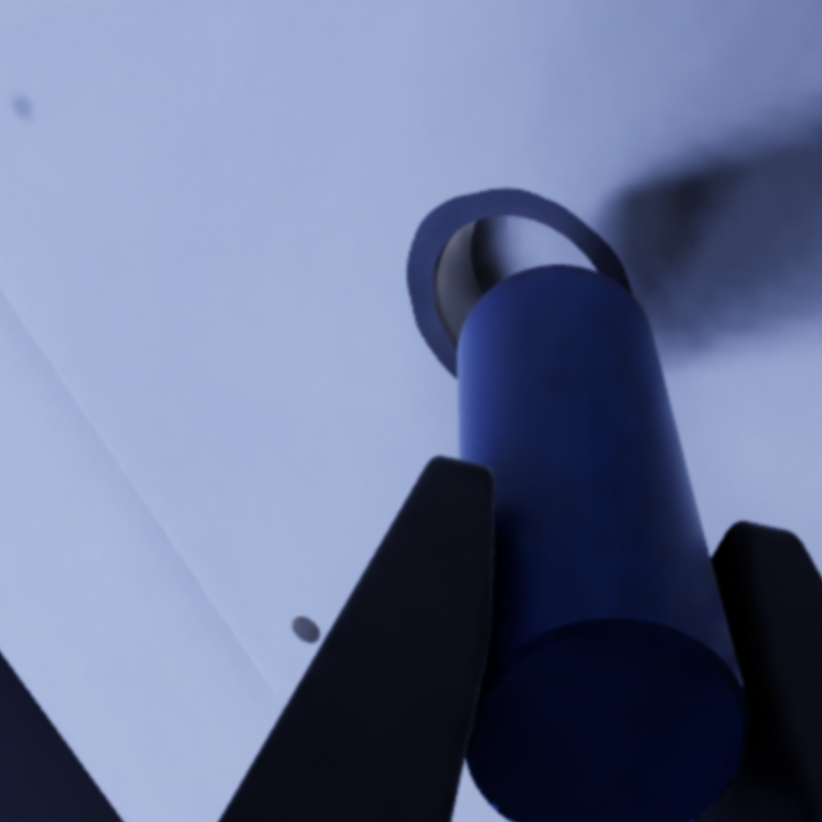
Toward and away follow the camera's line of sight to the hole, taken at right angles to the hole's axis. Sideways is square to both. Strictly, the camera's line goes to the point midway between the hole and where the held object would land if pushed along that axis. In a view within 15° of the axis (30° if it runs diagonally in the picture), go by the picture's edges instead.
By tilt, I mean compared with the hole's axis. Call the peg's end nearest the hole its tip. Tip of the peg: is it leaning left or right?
Left.
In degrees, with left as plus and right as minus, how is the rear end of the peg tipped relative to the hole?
-18.1°
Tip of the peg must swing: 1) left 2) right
2
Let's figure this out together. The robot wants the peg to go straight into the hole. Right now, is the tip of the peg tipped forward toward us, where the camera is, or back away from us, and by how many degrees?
Back away from us, 18.8 degrees.
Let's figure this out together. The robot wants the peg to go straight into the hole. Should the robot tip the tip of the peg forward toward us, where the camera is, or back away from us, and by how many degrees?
Forward toward us, 18.8 degrees.
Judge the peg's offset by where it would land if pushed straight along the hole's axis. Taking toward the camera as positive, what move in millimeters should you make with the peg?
-6 mm
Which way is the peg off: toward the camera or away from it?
Toward the camera, 6 mm.
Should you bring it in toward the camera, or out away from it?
Out away from it
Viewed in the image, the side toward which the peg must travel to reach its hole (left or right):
Left
